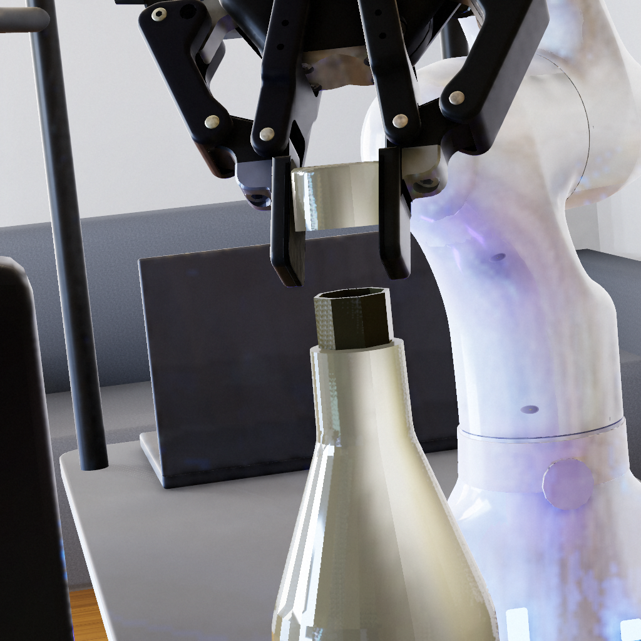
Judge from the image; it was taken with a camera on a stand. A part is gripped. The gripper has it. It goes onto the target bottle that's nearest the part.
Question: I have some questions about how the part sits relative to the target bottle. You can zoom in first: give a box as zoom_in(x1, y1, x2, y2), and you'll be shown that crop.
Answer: zoom_in(240, 150, 450, 360)
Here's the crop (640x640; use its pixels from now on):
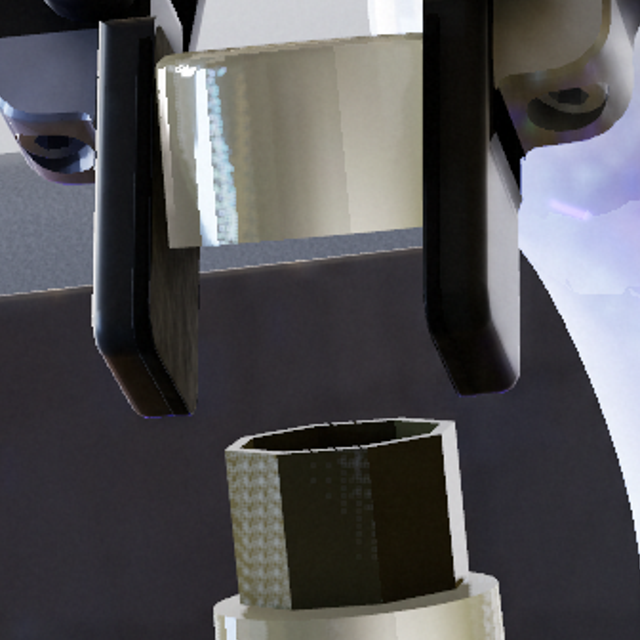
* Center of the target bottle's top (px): (340, 435)
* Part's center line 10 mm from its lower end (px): (304, 139)
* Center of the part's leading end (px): (312, 234)
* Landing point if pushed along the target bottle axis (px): (333, 450)
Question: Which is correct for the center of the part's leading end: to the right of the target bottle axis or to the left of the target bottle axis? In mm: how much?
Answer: 1 mm left
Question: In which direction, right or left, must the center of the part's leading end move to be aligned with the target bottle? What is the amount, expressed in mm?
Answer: 1 mm right
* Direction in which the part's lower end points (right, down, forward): [0.09, 0.99, 0.06]
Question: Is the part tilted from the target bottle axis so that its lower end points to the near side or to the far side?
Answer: Near side
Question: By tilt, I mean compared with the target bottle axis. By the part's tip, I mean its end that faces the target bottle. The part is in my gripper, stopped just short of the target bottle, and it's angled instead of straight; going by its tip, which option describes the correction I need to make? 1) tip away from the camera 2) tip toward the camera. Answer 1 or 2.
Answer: 1
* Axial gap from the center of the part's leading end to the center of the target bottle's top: 23 mm
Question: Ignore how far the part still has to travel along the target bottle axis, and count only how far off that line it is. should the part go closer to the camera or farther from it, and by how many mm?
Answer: farther from the camera, 12 mm
